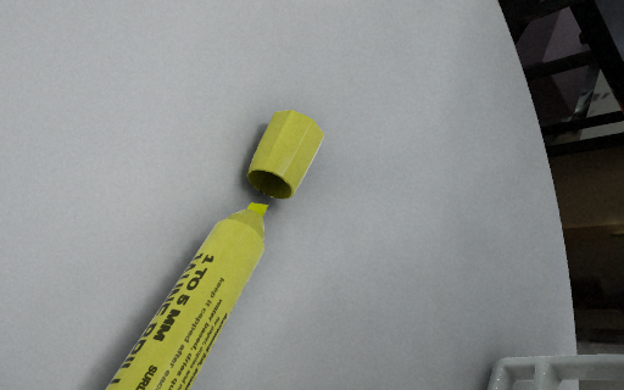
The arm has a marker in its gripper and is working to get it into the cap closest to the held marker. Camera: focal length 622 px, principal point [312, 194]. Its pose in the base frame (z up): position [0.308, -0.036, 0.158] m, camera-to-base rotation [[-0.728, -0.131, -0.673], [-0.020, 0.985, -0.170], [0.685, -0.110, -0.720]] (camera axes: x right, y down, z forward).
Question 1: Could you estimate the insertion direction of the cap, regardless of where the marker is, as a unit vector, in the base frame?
[-0.48, -0.88, 0.00]
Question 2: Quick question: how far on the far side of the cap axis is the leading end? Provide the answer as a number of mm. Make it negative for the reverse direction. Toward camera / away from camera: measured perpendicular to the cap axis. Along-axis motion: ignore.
-0.4
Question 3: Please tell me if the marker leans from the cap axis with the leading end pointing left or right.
right
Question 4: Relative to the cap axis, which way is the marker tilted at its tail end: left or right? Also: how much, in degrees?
3° left
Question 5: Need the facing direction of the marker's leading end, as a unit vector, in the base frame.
[-0.62, -0.77, -0.18]
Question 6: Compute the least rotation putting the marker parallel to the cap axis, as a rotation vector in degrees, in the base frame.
[-9, 5, 10]
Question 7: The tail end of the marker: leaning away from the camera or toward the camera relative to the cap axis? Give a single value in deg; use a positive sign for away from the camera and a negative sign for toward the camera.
-14
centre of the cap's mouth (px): [270, 184]
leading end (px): [262, 203]
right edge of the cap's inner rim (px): [291, 194]
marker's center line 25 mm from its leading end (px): [227, 262]
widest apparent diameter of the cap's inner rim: 47 px
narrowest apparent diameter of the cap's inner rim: 22 px
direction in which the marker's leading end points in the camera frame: [0.34, -0.65, 0.67]
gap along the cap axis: 7.2 mm
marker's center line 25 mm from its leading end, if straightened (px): [227, 273]
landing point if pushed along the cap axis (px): [272, 184]
